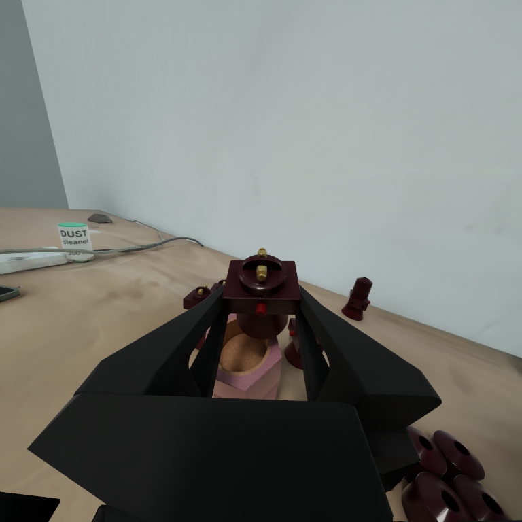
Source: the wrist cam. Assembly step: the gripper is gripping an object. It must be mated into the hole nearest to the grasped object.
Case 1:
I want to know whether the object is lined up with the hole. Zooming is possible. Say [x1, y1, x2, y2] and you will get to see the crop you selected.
[180, 180, 410, 410]
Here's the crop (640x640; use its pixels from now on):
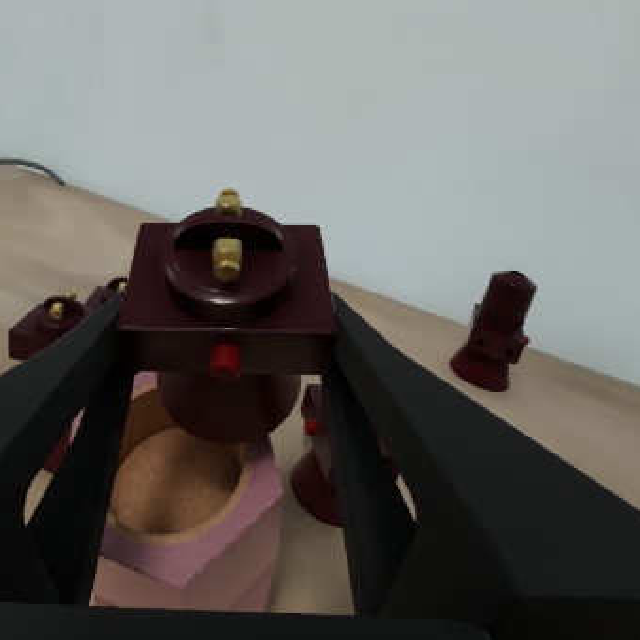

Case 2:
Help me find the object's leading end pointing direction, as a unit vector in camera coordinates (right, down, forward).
[0.01, 0.72, 0.69]

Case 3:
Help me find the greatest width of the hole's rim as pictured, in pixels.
159

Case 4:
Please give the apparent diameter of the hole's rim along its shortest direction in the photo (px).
141

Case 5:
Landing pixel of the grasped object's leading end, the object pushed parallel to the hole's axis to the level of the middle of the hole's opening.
(230,400)

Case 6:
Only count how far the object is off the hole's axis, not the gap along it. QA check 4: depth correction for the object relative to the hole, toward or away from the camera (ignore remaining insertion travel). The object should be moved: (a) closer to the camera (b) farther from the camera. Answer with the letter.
a

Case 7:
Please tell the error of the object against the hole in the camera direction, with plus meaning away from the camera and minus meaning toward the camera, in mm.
+13.1 mm

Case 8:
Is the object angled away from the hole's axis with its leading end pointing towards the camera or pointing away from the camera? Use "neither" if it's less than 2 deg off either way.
away

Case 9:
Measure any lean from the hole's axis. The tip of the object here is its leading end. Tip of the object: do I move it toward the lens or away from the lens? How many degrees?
Toward the lens, 8°

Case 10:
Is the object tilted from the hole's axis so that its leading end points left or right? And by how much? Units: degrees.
0 deg

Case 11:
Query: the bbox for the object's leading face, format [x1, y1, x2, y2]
[157, 311, 301, 445]

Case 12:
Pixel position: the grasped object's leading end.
(228,370)

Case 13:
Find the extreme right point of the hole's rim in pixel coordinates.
(243,437)

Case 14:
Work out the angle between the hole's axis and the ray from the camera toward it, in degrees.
29

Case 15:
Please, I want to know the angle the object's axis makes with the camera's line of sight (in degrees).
29

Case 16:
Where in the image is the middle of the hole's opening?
(170,449)

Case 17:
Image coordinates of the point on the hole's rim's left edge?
(93,462)

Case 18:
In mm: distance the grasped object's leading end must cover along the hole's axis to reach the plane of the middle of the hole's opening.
15.7 mm
